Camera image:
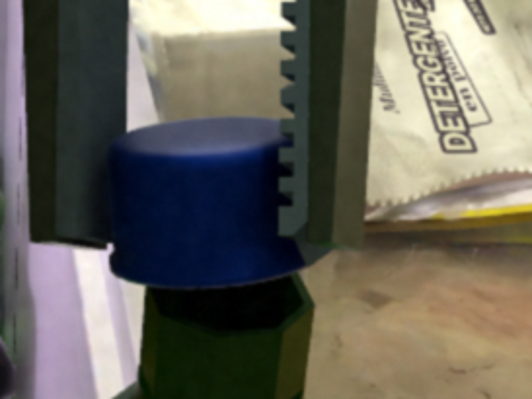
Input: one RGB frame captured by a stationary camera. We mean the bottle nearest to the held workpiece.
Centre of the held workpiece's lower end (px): (217, 257)
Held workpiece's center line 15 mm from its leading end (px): (209, 158)
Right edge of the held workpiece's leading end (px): (324, 250)
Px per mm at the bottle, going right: 6.8
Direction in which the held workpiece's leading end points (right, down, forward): [0.05, 0.96, 0.28]
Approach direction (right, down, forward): [-0.14, 0.85, 0.50]
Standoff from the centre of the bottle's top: 0.54 cm
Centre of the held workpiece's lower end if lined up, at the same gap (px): (233, 261)
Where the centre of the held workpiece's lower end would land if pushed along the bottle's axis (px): (214, 288)
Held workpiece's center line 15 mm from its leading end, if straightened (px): (226, 167)
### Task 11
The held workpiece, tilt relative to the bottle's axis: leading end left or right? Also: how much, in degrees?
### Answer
Right, 10 degrees
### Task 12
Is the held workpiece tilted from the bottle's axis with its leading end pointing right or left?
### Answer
Right
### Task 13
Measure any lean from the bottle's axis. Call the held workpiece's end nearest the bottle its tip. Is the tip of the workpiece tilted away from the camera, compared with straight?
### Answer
No
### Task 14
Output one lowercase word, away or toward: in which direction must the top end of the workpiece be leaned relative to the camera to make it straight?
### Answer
toward
